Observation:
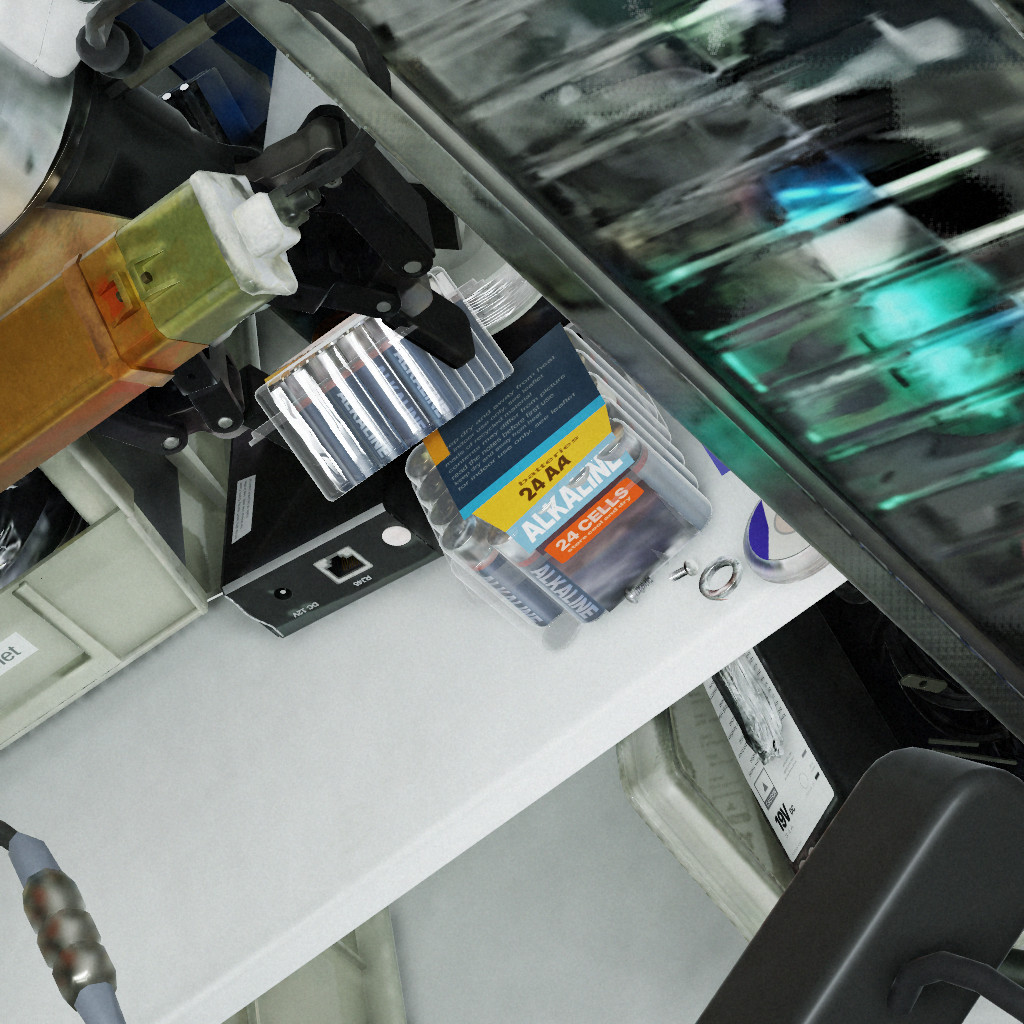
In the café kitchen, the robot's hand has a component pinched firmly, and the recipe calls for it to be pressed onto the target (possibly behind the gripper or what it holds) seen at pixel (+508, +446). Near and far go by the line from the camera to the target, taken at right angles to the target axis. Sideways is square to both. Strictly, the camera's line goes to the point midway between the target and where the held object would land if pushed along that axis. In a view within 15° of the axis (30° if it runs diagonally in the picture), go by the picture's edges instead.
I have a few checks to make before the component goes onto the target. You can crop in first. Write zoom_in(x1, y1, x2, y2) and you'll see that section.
zoom_in(350, 220, 820, 690)
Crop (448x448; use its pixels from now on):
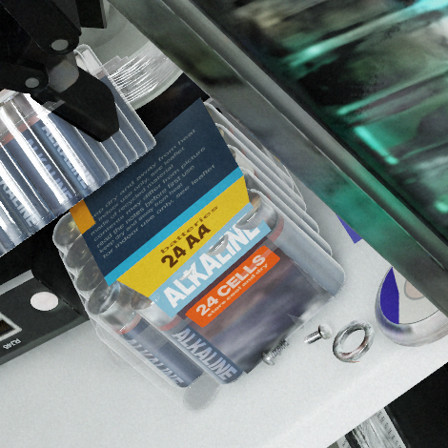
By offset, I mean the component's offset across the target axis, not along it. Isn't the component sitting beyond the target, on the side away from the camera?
Yes
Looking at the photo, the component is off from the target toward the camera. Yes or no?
No
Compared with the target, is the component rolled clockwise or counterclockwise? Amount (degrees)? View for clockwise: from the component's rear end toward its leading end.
16° clockwise
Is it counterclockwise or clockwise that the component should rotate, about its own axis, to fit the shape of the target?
Counterclockwise
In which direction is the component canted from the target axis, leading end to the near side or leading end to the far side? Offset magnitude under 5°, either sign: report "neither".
Near side
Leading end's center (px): (70, 206)
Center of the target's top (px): (151, 215)
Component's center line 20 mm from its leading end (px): (36, 158)
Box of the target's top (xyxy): [46, 93, 262, 343]
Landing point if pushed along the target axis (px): (114, 245)
